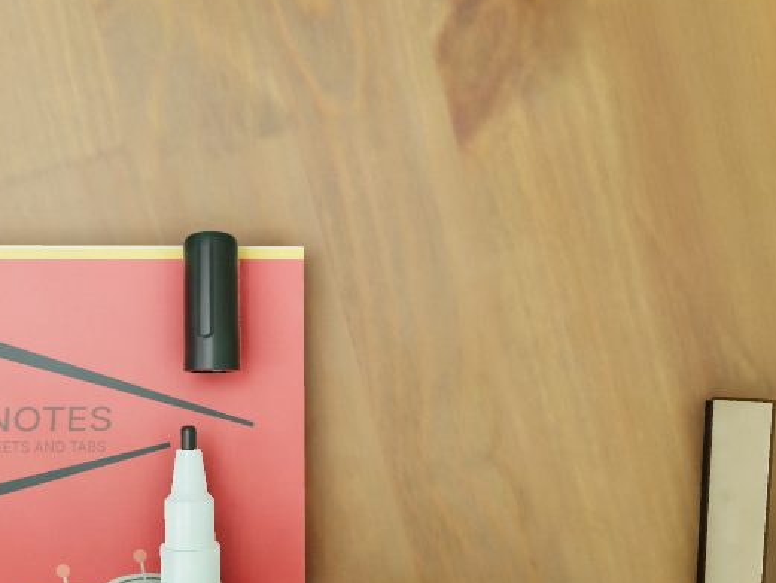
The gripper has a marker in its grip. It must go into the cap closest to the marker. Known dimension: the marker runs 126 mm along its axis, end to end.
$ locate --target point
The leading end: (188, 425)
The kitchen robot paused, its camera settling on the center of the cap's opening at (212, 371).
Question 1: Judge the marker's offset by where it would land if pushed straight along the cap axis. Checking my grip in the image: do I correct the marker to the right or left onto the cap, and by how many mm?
Right, 6 mm
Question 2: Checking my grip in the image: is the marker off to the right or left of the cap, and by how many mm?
Left, 6 mm
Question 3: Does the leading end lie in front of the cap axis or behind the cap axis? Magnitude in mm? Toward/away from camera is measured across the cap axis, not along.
Can't tell exactly from this view: somewhere between 27 mm in front and 1 mm behind. A closer look or another angle would help.
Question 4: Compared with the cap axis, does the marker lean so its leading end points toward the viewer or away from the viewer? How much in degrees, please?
away, 3°
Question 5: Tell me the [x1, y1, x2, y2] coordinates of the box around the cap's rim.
[189, 370, 235, 372]
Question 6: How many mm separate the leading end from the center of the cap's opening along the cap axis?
14 mm
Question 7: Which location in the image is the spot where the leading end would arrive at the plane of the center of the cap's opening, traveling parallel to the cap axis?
(187, 370)
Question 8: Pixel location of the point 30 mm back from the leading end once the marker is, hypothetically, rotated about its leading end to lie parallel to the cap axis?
(189, 547)
